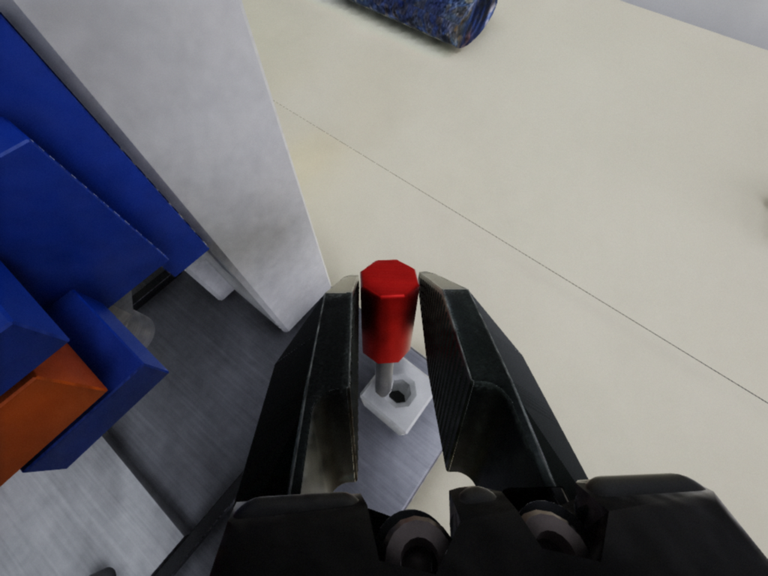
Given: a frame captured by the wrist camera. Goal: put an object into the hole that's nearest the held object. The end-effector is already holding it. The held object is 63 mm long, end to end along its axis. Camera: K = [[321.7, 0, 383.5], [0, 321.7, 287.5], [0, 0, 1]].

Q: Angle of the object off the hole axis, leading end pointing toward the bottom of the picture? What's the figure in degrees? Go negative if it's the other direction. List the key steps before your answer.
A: Leading end at x=382, y=394
50 mm back along its center line: x=387, y=309
If it were straight, that would be at x=384, y=369
The difference has a component of 63.3 px toward the top of the picture
At about 3.58 px/mm, that's 63.3 / 3.58 = 17.7 mm
Its upper end leans asin(17.7 / 50) = 21° that way, so its leading end points toward the bottom of the picture
=> +21
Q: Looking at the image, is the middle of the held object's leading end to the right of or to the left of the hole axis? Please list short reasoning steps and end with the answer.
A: Leading end at x=382, y=394, hole at x=399, y=390
Gap along the axis ≈ 2.9 mm
Pushed straight in, it lands at x=382, y=395
Its miss has a component of 17.4 px left
Scale that way ≈ 2.47 px/mm
Offset = 17.4 / 2.47 = 7.0 mm
=> Left
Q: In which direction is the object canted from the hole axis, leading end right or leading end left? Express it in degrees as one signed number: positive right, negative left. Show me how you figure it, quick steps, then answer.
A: Leading end at x=382, y=394
50 mm back along its center line: x=387, y=309
If it were straight, that would be at x=384, y=369
The difference has a component of 3.9 px right
At about 3.69 px/mm, that's 3.9 / 3.69 = 1.1 mm
Its upper end leans asin(1.1 / 50) = 1° that way, so its leading end points left
=> -1
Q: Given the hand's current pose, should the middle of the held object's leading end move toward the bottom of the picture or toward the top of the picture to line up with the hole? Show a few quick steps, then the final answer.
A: Leading end at x=382, y=394, hole at x=399, y=390
Gap along the axis ≈ 2.9 mm
Pushed straight in, it lands at x=382, y=395
Its miss has a component of 5.4 px toward the bottom of the picture
Scale that way ≈ 2.58 px/mm
Offset = 5.4 / 2.58 = 2.1 mm
=> Up
